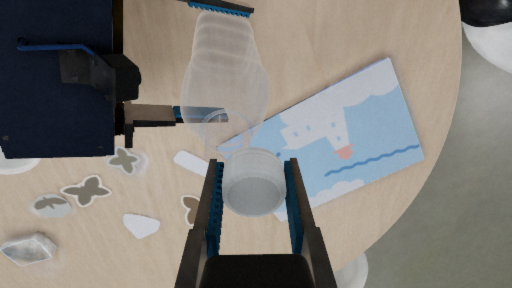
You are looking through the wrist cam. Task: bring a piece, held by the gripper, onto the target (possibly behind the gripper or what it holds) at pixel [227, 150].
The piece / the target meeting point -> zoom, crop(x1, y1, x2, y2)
crop(180, 70, 350, 240)
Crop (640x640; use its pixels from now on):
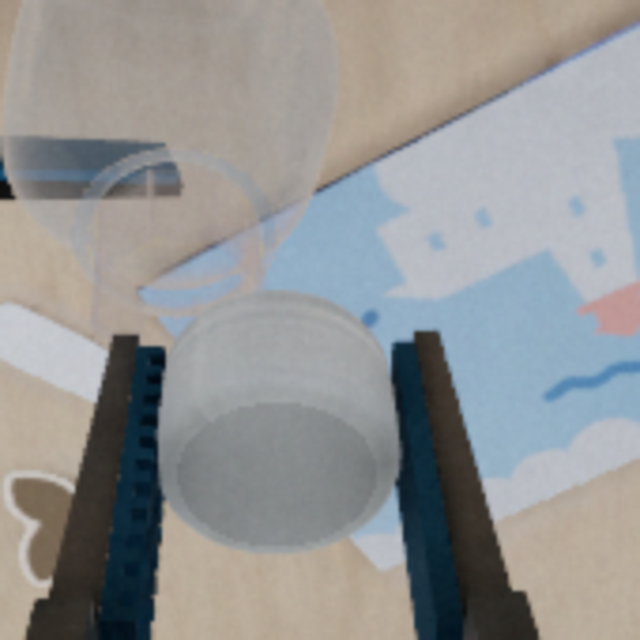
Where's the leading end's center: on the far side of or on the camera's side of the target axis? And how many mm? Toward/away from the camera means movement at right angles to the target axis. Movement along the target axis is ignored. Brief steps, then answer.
Leading end at (276, 372), target at (177, 302)
Gap along the axis ≈ 12.6 mm
Pushed straight on, it lands at (268, 320)
Its miss has a component of 26.4 px away from the camera
Scale that way ≈ 5.15 px/mm
Offset = 26.4 / 5.15 = 5.1 mm
So: far side, 5.1 mm
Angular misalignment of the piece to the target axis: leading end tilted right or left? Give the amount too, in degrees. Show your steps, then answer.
Leading end at (276, 372)
20 mm back along its center line: (277, 468)
If it were straight, that would be at (291, 471)
The difference has a component of 13.8 px left
At about 7.57 px/mm, that's 13.8 / 7.57 = 1.8 mm
Its tail end leans asin(1.8 / 20) = 5° that way, so its leading end points right
So: right, 5°
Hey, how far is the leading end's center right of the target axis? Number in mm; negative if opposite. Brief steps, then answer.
Leading end at (276, 372), target at (177, 302)
Gap along the axis ≈ 12.6 mm
Pushed straight on, it lands at (268, 320)
Its miss has a component of 88.6 px right
Scale that way ≈ 6.51 px/mm
Offset = 88.6 / 6.51 = 13.6 mm
So: 13.6
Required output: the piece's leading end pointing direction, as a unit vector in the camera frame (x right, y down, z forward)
[-0.01, -0.56, 0.83]
